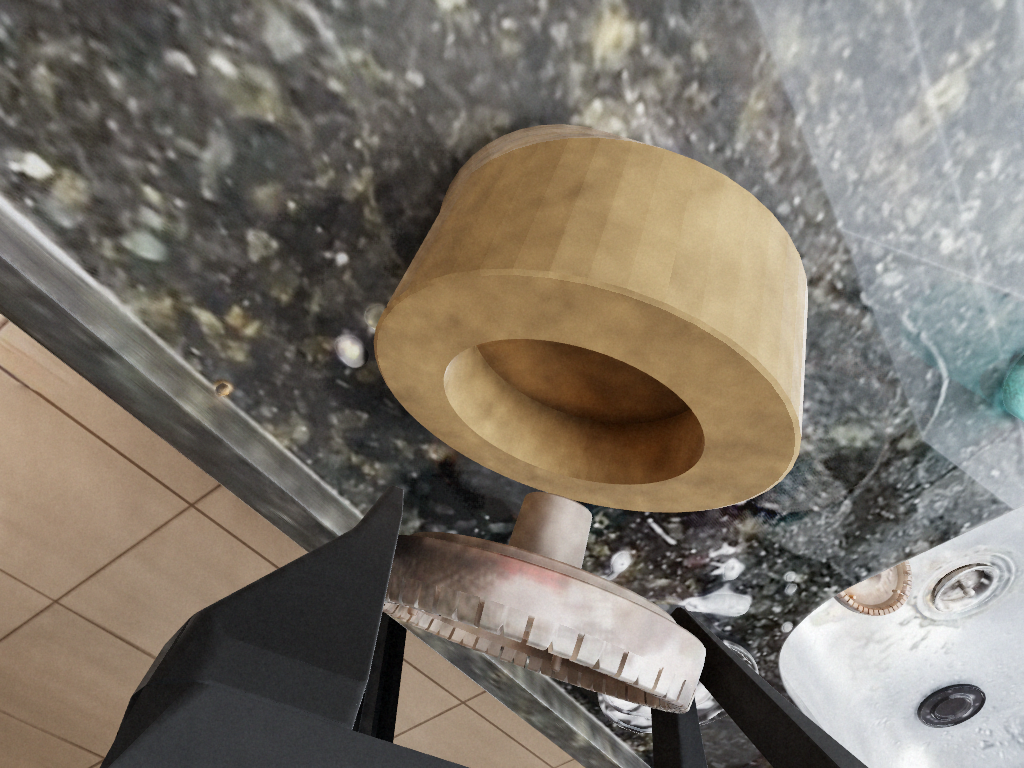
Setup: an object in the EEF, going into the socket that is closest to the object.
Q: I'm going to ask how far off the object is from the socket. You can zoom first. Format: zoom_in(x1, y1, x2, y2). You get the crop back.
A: zoom_in(320, 210, 770, 660)
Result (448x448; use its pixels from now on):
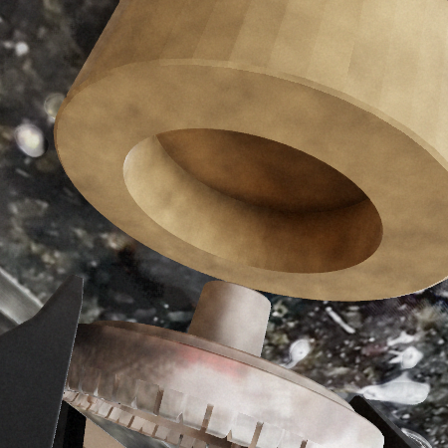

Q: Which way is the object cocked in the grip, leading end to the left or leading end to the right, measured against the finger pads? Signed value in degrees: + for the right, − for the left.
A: +0.6

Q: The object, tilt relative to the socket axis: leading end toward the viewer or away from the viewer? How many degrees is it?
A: toward, 1.2 degrees

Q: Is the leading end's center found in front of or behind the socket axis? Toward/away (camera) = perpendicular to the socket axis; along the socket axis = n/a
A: behind

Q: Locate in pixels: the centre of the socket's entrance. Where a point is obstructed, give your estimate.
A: [245, 212]

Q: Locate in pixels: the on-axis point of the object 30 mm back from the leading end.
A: [205, 407]

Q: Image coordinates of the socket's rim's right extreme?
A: [375, 251]

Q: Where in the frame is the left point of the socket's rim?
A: [123, 175]

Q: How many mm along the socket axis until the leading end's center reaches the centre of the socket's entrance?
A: 21 mm

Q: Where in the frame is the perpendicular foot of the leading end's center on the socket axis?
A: [225, 279]

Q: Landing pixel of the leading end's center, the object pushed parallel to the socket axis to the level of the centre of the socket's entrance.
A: [255, 230]

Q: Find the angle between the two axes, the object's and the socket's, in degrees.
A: 1.2 degrees
